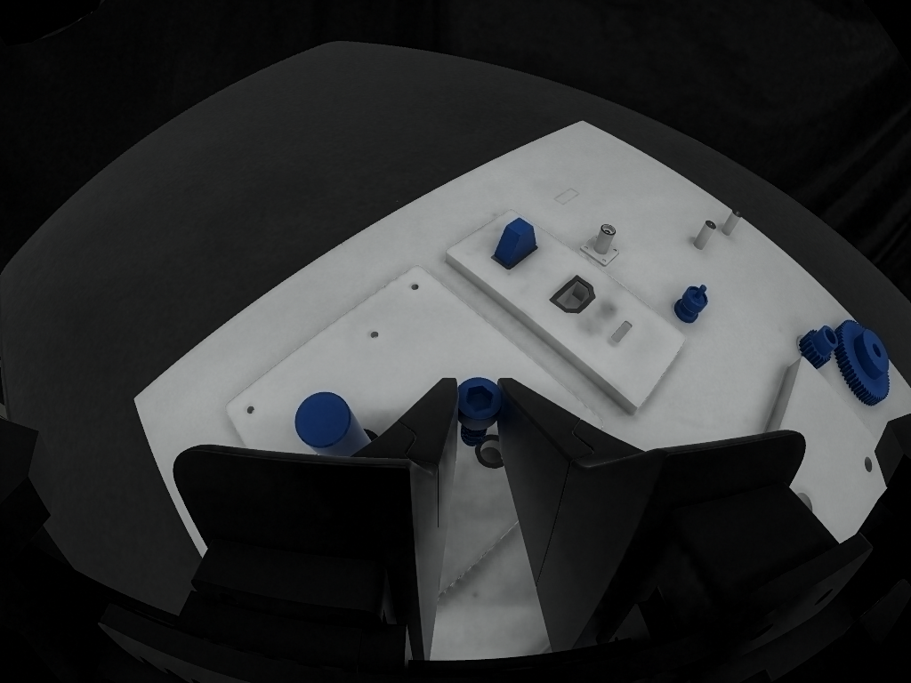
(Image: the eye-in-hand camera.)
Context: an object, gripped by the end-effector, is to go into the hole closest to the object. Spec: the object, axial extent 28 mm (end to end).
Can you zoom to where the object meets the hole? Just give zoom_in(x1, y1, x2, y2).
zoom_in(420, 370, 530, 480)
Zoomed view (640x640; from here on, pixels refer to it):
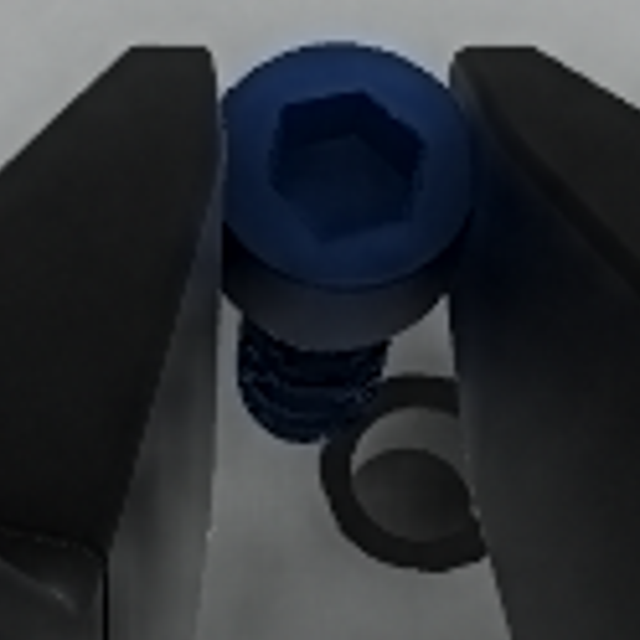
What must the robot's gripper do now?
Tilt the object's rear end 3 deg closer to the camera, pivoting on its bottom. Shift the object 8 mm right. Then guide it straight in.
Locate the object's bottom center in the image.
[306, 376]
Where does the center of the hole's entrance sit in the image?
[421, 472]
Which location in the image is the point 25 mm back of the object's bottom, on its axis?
[339, 190]
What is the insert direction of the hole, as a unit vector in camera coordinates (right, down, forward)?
[-0.01, 0.52, 0.85]
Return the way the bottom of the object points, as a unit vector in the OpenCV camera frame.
[-0.02, 0.56, 0.83]
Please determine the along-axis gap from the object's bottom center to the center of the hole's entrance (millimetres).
14 mm
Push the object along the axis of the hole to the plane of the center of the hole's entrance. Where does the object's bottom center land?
[295, 441]
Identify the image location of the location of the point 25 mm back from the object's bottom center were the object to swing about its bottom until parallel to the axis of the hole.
[335, 213]
